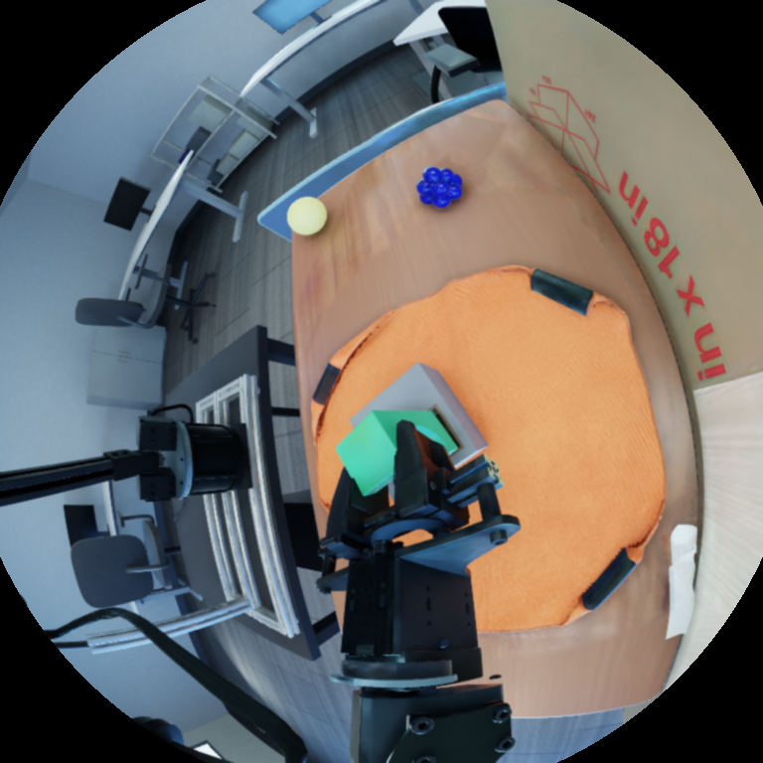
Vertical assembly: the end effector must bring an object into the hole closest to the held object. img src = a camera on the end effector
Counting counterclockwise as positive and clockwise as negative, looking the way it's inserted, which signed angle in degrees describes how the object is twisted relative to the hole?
4°
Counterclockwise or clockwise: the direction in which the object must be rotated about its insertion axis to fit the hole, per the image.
clockwise
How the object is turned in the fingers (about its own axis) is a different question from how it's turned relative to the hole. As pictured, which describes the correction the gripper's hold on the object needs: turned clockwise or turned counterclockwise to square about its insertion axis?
It needs to be turned clockwise.
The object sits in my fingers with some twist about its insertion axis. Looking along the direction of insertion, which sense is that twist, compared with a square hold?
Counterclockwise
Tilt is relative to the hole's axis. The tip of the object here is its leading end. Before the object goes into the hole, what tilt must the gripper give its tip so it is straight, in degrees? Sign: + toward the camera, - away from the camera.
-5°
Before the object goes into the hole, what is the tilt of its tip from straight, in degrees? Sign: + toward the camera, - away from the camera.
+5°
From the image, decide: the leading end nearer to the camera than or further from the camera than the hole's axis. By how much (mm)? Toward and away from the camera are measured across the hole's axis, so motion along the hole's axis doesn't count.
0 mm
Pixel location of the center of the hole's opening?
(428, 440)
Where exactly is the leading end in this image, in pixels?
(427, 443)
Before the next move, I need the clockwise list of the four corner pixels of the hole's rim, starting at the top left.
(399, 434), (435, 407), (460, 446), (422, 472)
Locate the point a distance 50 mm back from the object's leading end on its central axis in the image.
(379, 453)
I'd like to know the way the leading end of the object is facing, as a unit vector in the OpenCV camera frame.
[0.59, 0.09, 0.80]
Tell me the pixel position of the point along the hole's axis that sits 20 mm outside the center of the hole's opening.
(415, 442)
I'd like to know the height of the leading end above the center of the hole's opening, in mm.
4 mm
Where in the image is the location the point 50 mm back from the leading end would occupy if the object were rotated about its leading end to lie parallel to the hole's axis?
(387, 450)
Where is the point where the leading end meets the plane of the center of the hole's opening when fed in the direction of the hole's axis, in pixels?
(430, 443)
